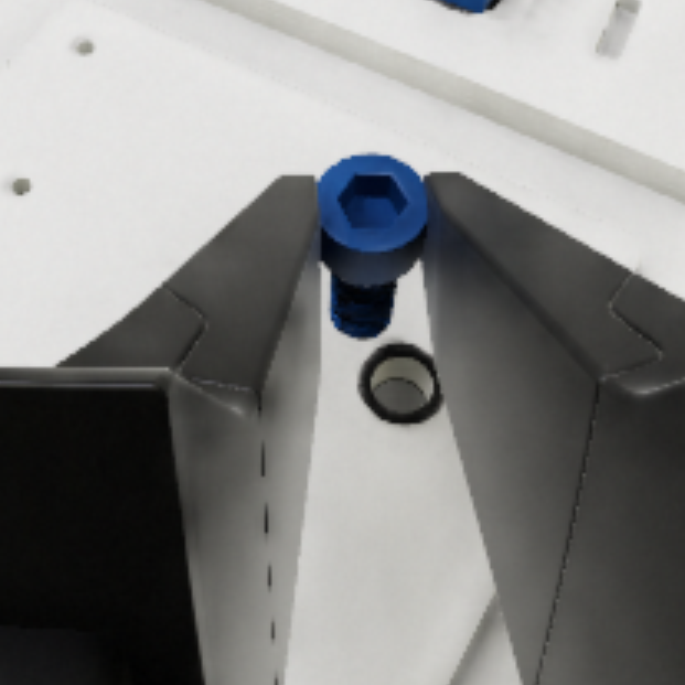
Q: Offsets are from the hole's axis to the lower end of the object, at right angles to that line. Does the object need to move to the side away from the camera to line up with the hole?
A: No
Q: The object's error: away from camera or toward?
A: Away from the camera.
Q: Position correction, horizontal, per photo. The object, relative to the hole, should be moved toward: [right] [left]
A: Right
